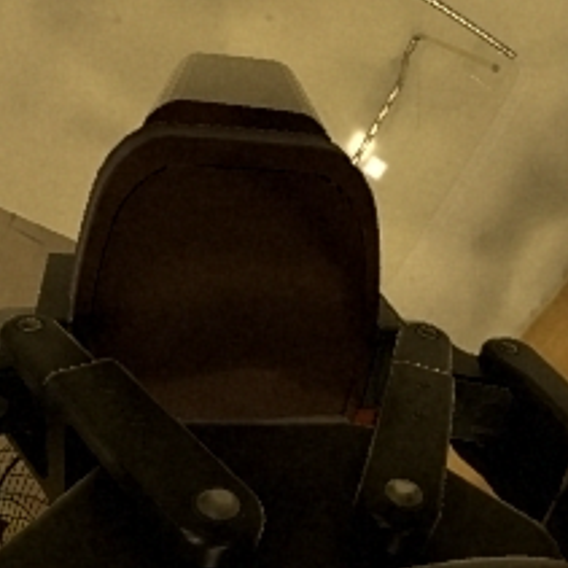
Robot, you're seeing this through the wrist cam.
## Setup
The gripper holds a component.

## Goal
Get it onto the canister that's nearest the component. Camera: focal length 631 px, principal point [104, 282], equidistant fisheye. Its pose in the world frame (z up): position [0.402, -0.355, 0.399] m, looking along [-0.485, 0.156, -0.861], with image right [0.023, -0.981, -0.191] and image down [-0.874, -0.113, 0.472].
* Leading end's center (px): [218, 340]
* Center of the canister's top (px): [223, 259]
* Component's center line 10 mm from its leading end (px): [226, 358]
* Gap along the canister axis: 43 mm
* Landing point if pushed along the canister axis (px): [223, 258]

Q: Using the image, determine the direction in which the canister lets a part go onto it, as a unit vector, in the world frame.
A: [0.00, 0.00, -1.00]

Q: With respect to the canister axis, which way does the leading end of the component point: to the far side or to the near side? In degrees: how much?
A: Far side, 10°

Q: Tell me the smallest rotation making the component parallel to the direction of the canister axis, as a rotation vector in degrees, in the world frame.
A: [-11, -11, 0]

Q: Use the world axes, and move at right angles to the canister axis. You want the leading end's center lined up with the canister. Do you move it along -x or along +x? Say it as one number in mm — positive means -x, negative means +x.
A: 0
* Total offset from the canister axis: 0 mm
